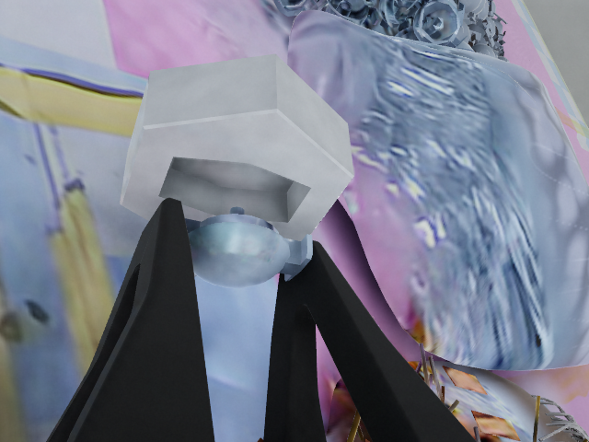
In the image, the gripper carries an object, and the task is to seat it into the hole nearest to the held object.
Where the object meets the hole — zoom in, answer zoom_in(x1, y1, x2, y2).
zoom_in(110, 40, 430, 360)
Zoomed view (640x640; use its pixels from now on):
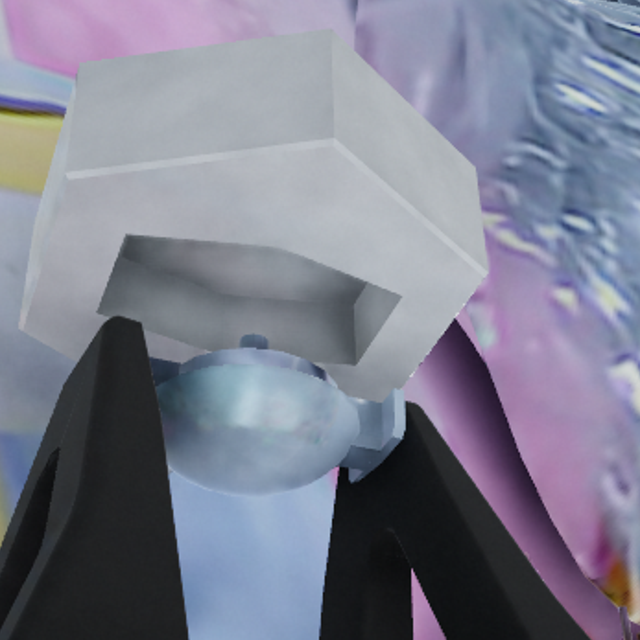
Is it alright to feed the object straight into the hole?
No. Tilt the object's rear end 3° nearer to the camera, pivoting on its leading end. Move the object 1.6 mm further from the camera. Then push it straight in.
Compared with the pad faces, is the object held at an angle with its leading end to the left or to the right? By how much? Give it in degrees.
Right, 1°
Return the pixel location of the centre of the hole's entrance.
[249, 304]
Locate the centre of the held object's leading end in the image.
[253, 342]
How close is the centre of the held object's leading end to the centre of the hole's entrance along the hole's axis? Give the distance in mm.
6.9 mm
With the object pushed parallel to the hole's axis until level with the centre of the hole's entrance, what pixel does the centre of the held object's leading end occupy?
[254, 296]
